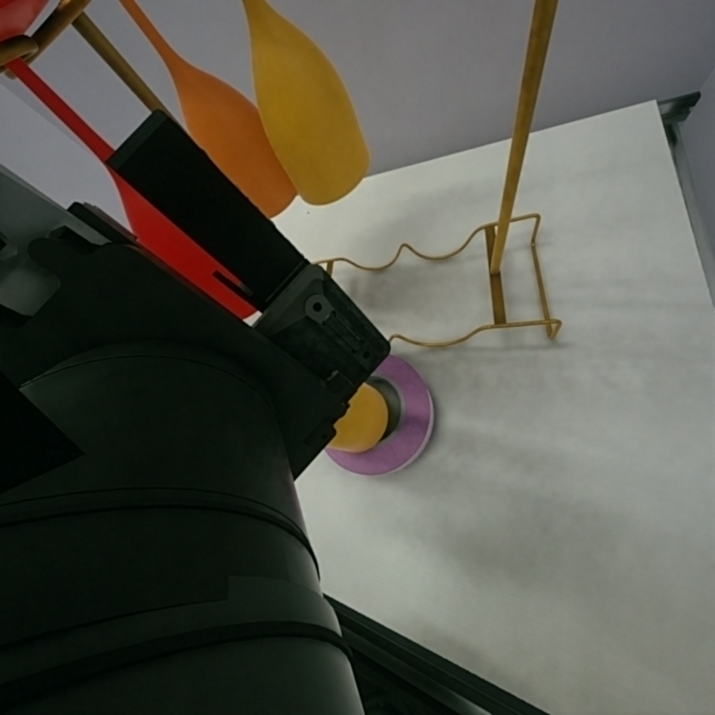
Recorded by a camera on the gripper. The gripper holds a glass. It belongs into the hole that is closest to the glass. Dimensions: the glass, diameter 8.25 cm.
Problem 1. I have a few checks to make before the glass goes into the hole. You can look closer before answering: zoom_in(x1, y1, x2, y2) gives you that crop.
zoom_in(310, 340, 450, 480)
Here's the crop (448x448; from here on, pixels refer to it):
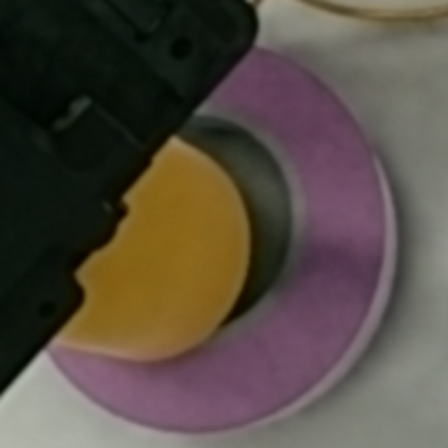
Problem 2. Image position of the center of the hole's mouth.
[184, 218]
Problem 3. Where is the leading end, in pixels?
[145, 245]
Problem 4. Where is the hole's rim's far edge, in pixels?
[97, 180]
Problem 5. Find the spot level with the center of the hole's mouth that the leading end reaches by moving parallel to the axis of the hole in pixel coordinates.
[147, 245]
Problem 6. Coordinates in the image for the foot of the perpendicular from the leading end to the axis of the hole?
[182, 217]
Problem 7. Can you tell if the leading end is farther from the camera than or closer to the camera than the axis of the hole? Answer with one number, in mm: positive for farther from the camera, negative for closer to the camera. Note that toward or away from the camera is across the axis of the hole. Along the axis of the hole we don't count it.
9.6
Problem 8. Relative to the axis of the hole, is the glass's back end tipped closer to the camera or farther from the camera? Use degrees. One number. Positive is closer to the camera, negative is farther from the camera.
-1
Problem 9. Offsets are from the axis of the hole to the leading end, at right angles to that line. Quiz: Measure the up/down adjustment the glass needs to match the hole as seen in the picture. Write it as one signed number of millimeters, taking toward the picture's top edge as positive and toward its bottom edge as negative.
+15.1 mm
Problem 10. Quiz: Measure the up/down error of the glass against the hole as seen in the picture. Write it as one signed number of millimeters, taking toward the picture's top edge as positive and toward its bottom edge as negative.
-15.1 mm
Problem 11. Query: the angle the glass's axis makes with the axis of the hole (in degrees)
1°
